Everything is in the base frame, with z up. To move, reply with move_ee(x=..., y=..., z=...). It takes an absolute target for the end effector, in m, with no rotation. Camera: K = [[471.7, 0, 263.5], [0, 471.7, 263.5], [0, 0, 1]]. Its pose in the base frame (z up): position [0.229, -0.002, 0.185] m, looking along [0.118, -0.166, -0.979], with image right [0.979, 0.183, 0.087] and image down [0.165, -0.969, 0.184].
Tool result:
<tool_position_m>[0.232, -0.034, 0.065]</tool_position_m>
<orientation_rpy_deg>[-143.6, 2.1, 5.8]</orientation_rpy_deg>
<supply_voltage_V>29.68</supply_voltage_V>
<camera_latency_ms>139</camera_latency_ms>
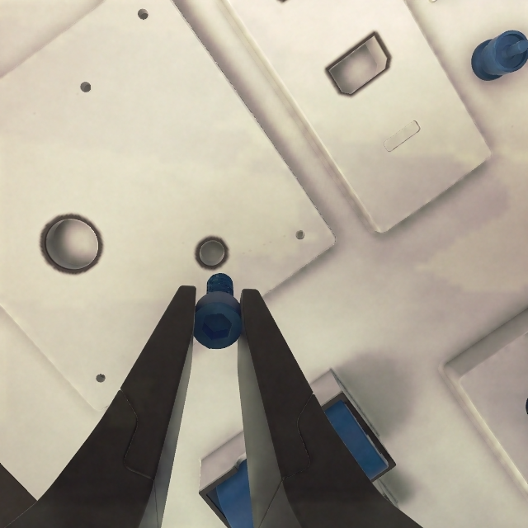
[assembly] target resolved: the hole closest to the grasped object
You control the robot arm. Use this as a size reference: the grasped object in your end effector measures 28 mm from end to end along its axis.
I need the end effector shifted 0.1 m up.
move_ee(x=0.232, y=-0.034, z=0.165)

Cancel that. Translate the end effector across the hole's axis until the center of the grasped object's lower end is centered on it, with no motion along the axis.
move_ee(x=0.228, y=-0.030, z=0.065)

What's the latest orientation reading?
[-143.6, 2.1, 5.8]
